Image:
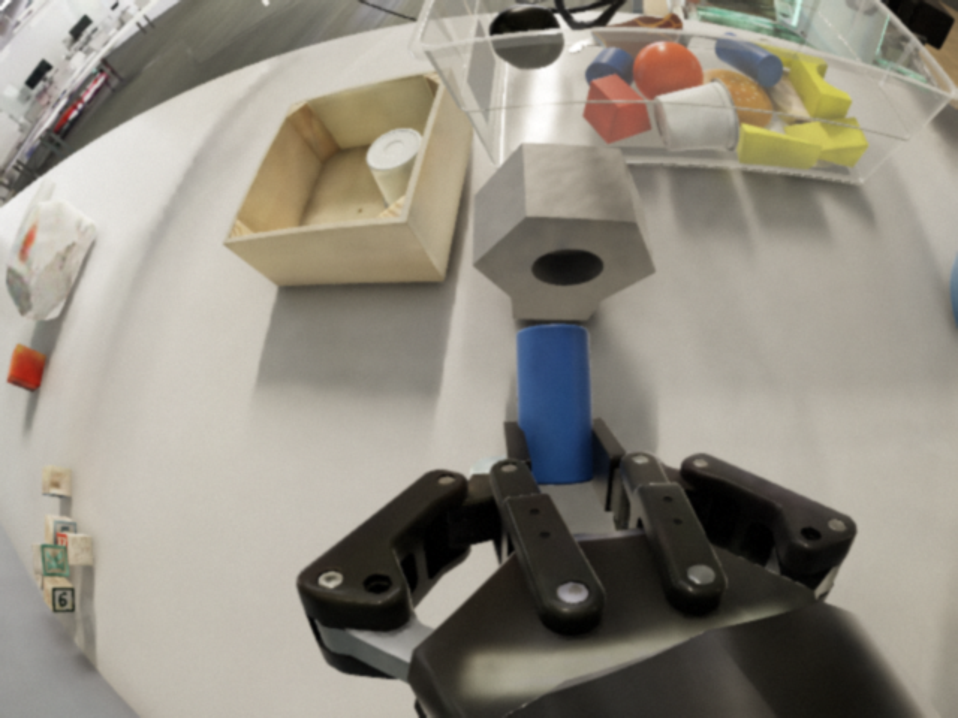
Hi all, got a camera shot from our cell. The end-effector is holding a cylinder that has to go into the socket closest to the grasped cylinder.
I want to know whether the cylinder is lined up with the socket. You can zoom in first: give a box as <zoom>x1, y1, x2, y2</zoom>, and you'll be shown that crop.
<zoom>340, 180, 730, 570</zoom>
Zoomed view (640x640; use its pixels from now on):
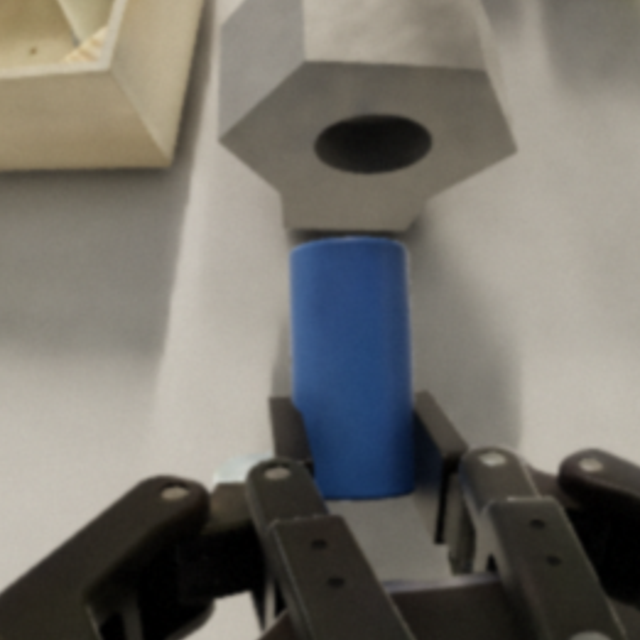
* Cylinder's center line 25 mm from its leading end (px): (351, 354)
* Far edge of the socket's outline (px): (374, 173)
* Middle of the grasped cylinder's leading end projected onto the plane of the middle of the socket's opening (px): (342, 144)
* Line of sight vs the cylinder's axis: 77°

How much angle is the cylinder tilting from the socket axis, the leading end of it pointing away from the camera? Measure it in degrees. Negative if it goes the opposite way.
-9

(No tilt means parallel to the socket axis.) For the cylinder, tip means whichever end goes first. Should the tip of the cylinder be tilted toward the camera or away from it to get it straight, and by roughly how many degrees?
Away from the camera, 9°
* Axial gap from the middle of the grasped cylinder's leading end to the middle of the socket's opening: 29.3 mm

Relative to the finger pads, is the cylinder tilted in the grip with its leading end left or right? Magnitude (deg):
1° right
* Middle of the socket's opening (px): (373, 146)

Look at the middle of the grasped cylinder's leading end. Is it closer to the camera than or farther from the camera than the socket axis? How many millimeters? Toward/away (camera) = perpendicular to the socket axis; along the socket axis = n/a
1.9 mm closer
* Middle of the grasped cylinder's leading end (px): (348, 250)
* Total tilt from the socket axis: 9°
